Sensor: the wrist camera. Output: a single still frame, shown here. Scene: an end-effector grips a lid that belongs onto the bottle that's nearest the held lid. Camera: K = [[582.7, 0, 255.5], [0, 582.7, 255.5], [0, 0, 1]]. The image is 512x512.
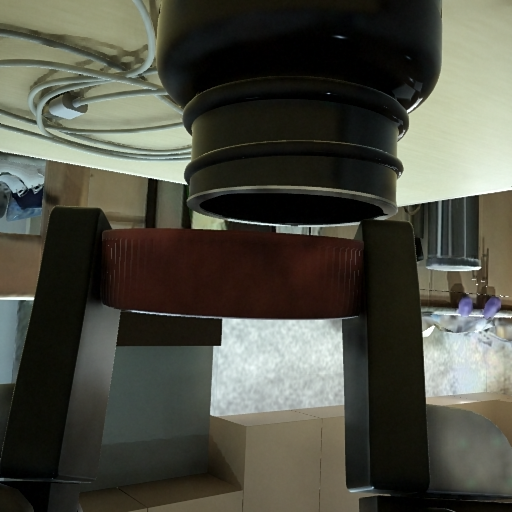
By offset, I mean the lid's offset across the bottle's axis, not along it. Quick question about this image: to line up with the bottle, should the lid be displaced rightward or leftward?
It should be displaced rightward.

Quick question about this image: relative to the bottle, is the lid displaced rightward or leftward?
It's displaced leftward.

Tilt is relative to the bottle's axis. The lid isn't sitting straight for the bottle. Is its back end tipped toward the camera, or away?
Away

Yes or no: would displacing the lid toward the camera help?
No

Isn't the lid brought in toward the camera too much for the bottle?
Yes

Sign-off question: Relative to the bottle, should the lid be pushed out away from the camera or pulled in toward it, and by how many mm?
Out away from the camera, 5.5 mm
